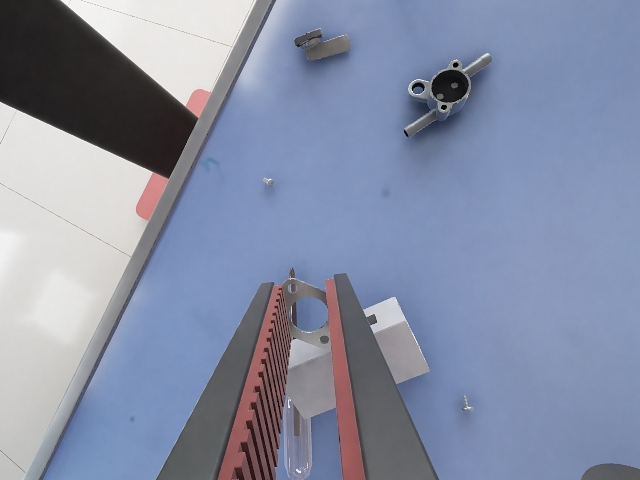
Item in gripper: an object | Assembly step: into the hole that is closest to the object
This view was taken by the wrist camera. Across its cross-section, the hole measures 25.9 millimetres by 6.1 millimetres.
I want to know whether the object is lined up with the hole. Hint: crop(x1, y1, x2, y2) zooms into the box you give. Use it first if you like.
crop(190, 240, 400, 450)
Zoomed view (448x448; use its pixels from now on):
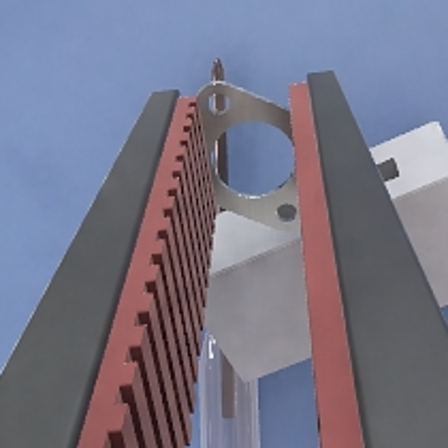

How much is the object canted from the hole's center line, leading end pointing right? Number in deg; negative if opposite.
1

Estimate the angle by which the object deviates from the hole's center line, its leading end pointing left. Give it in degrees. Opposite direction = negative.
-1

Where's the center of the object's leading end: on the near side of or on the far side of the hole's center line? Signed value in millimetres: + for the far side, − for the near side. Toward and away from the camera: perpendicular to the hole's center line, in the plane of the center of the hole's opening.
-7.2

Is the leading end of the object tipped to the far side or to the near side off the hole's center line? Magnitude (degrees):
3° to the near side

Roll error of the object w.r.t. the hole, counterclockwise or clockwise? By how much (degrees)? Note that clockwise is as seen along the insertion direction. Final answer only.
2° counterclockwise

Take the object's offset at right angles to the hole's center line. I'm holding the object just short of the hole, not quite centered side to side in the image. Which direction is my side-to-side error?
Leftward.

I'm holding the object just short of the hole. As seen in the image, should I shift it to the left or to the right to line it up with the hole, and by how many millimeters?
To the right, 8.4 mm

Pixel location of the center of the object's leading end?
[296, 227]

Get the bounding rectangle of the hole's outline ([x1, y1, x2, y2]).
[269, 156, 400, 231]

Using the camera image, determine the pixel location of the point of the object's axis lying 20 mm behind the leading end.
[238, 135]

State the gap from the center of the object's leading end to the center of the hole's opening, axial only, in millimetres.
2.9

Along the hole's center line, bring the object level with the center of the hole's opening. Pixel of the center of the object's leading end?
[304, 240]

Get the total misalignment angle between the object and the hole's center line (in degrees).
4
